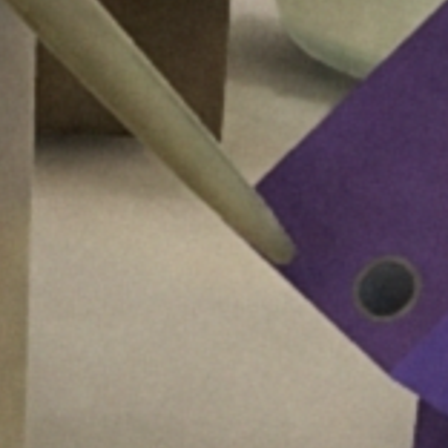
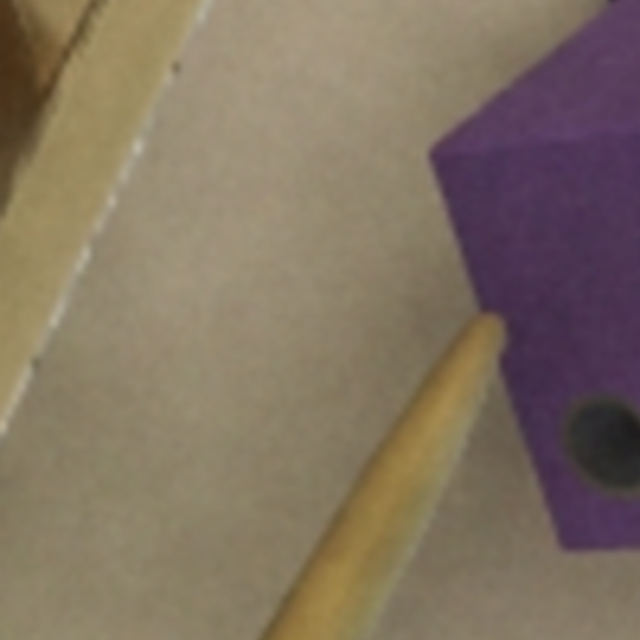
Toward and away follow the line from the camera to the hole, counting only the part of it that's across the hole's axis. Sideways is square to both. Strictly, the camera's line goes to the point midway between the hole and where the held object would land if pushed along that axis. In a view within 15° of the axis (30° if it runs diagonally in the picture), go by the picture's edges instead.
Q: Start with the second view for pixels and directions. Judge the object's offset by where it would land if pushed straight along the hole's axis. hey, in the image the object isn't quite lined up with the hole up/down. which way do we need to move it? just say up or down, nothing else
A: down

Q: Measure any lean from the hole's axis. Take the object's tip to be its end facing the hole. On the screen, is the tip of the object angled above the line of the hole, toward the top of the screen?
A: Yes

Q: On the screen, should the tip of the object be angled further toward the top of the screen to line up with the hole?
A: No

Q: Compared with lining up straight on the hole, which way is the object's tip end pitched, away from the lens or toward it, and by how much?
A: Away from the lens, 2.2°

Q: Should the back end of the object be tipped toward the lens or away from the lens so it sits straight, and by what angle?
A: Away from the lens, 2.2°

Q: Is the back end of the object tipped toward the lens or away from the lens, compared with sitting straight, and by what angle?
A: Toward the lens, 2.2°
